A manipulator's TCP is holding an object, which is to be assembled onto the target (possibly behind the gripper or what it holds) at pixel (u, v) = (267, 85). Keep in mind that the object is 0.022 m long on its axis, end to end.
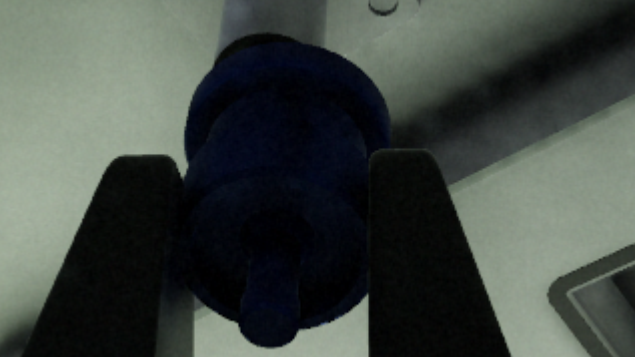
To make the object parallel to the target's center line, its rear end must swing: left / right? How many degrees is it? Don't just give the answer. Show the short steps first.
Leading end at (288, 125)
20 mm back along its center line: (270, 308)
If it were straight, that would be at (275, 310)
The difference has a component of 5.1 px left
At about 16.52 px/mm, that's 5.1 / 16.52 = 0.3 mm
Its rear end leans asin(0.3 / 20) = 1° that way, so its leading end points right
Answer: 1° right

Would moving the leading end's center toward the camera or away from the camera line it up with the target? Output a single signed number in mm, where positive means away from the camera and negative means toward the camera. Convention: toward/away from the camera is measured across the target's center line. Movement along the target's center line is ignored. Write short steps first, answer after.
Leading end at (288, 125), target at (267, 85)
Gap along the axis ≈ 5.2 mm
Pushed straight on, it lands at (291, 85)
Its miss has a component of 2.3 px toward the camera
Scale that way ≈ 11.42 px/mm
Offset = 2.3 / 11.42 = 0.2 mm
Answer: 0.2

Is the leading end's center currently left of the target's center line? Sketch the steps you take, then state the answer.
Leading end at (288, 125), target at (267, 85)
Gap along the axis ≈ 5.2 mm
Pushed straight on, it lands at (291, 85)
Its miss has a component of 24.3 px right
Scale that way ≈ 13.63 px/mm
Offset = 24.3 / 13.63 = 1.8 mm
Answer: No
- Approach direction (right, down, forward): [0.11, -0.52, 0.85]
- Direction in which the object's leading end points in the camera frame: [0.12, -0.52, 0.85]
